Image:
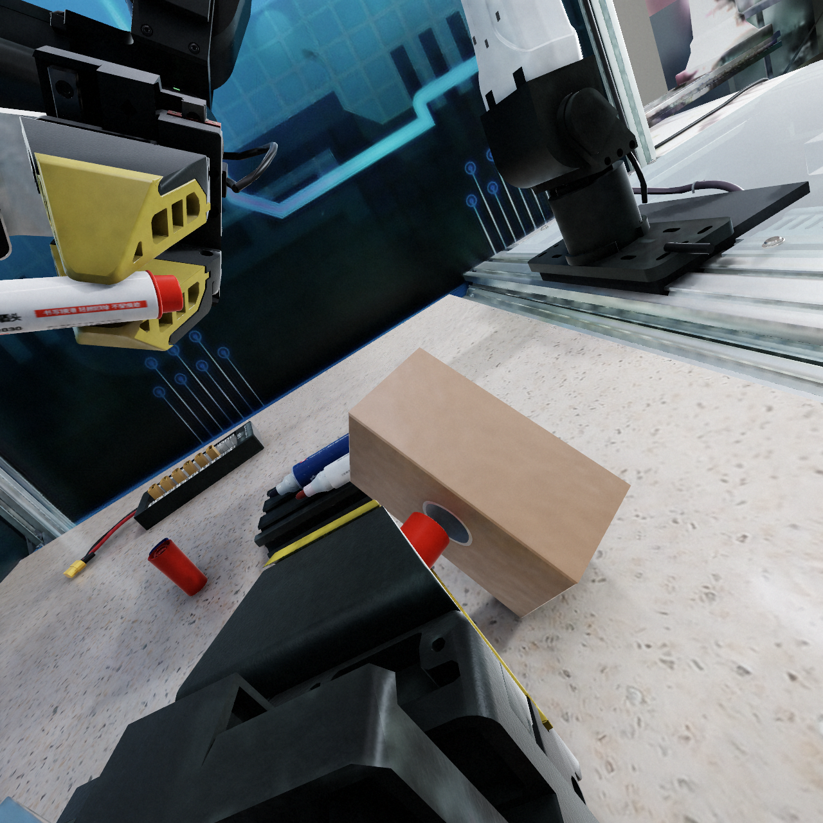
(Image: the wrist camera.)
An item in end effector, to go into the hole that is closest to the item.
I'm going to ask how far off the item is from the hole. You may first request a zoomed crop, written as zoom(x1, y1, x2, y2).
zoom(390, 450, 490, 550)
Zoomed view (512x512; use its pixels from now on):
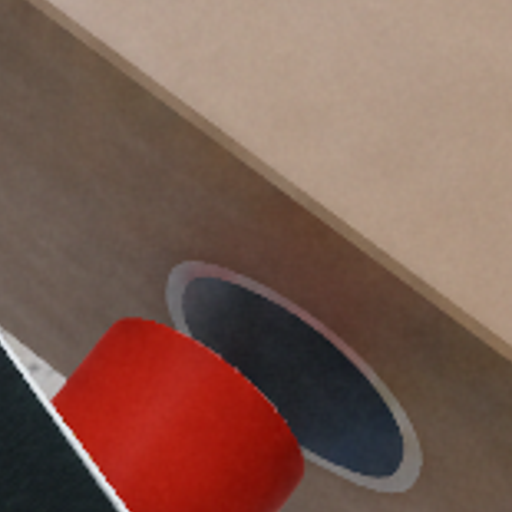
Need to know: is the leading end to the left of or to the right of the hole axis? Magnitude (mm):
3.3 mm left
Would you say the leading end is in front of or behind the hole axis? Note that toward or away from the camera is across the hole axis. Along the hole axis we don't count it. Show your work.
Leading end at [206, 401], hole at [290, 378]
Gap along the axis ≈ 6.1 mm
Pushed straight in, it lands at [261, 332]
Its miss has a component of 16.2 px toward the viewer
Scale that way ≈ 5.8 px/mm
Offset = 16.2 / 5.8 = 2.8 mm
Answer: In front
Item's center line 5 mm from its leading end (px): [160, 460]
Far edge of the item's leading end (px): [181, 435]
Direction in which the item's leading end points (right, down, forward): [0.60, -0.62, 0.50]
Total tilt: 1°
